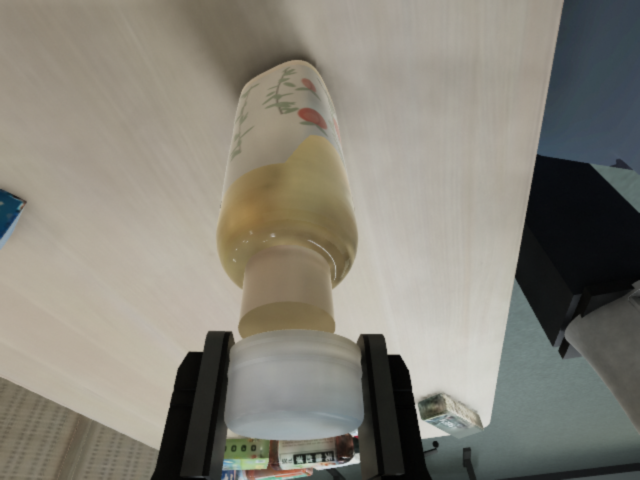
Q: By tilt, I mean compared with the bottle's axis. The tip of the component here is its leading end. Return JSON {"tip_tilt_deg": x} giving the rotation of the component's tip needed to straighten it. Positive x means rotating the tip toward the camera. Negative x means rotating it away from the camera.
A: {"tip_tilt_deg": -8}

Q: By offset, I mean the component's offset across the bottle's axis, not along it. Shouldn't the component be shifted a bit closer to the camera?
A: No

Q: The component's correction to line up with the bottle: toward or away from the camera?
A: Away

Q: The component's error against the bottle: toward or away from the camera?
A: Toward

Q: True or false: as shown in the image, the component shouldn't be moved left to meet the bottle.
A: False
